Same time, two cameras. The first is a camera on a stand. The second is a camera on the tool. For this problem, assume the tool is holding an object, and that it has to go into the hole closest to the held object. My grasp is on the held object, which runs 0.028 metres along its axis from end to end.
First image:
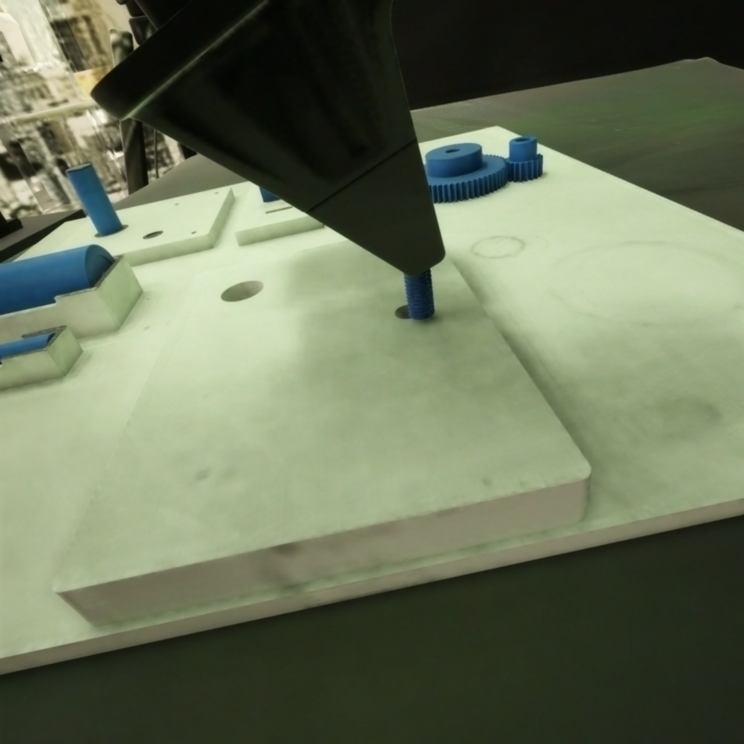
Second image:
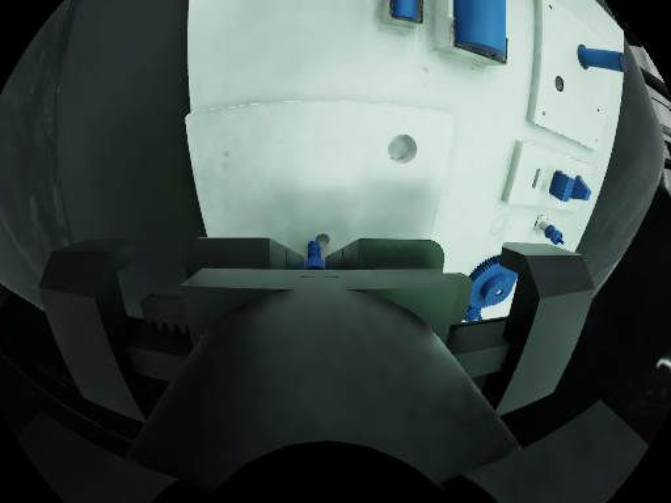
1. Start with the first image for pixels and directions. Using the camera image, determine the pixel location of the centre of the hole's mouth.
[408, 311]
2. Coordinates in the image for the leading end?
[421, 313]
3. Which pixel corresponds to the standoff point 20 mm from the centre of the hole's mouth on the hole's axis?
[399, 251]
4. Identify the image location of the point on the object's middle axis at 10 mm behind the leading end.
[418, 283]
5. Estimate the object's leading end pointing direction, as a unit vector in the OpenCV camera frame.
[0.16, 0.80, 0.58]
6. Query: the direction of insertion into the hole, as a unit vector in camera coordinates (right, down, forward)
[0.18, 0.79, 0.58]
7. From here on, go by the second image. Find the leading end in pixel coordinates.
[313, 245]
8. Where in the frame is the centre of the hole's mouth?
[322, 240]
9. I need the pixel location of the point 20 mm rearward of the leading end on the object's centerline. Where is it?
[314, 265]
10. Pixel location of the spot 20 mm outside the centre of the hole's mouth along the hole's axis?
[324, 258]
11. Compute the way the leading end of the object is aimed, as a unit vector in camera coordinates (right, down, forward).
[-0.09, -0.58, 0.81]
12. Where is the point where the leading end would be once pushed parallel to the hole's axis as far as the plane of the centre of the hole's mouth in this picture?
[313, 244]
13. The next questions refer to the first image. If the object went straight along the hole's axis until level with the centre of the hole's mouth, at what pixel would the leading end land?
[422, 317]
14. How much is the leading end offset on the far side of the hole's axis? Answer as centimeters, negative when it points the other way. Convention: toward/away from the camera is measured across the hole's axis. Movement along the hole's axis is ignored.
-0.52
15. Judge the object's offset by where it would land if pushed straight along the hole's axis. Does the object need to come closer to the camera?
No.
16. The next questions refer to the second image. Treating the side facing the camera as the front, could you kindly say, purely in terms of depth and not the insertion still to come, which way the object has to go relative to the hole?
Toward the front
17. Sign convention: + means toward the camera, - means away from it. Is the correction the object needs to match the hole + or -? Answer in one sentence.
The correction is +.
